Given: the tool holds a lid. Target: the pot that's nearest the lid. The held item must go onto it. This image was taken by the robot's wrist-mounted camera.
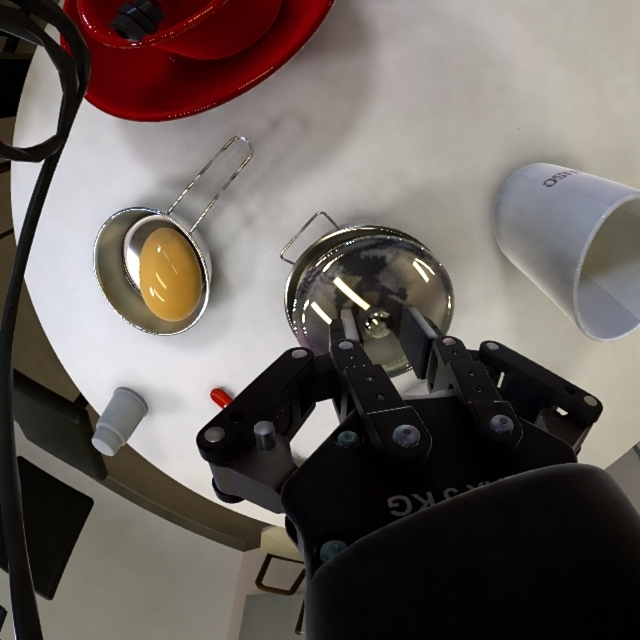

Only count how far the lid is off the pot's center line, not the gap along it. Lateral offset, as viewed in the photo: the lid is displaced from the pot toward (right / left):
Right
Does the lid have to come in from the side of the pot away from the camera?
No
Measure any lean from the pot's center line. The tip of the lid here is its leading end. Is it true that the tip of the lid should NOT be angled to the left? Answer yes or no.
yes
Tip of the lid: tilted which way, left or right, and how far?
6° to the left
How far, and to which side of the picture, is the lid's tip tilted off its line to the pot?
6° to the left
